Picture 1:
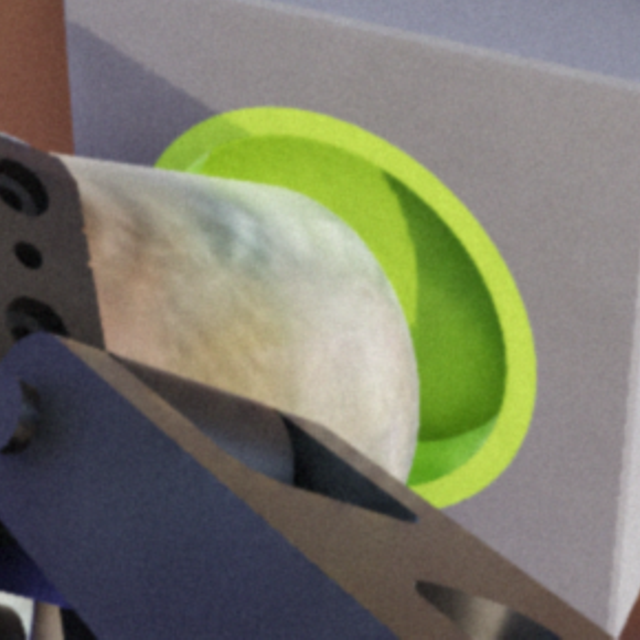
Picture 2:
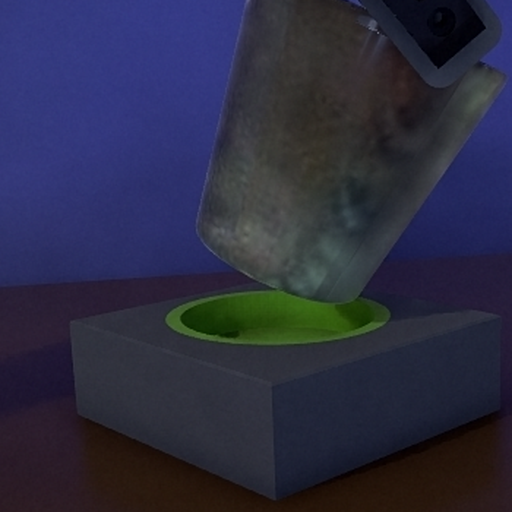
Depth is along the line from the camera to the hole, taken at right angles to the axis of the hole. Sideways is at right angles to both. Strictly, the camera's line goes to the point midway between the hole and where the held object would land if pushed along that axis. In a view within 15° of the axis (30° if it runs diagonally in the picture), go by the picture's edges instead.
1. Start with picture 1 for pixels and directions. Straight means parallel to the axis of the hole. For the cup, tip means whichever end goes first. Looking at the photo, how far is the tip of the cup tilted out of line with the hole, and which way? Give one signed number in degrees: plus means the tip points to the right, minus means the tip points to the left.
22.9°

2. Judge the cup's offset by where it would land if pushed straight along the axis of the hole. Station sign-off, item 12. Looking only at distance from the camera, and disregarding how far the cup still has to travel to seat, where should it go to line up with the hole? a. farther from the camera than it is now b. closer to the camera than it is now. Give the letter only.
a

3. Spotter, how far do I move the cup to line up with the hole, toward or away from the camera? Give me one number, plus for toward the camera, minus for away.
-1 mm

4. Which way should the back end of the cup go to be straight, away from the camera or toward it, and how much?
Away from the camera, 10.2 degrees.

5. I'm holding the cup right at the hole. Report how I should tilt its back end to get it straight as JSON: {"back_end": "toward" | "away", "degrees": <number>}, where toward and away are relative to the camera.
{"back_end": "away", "degrees": 10.2}

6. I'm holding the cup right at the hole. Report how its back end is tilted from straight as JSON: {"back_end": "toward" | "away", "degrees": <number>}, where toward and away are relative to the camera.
{"back_end": "toward", "degrees": 10.2}
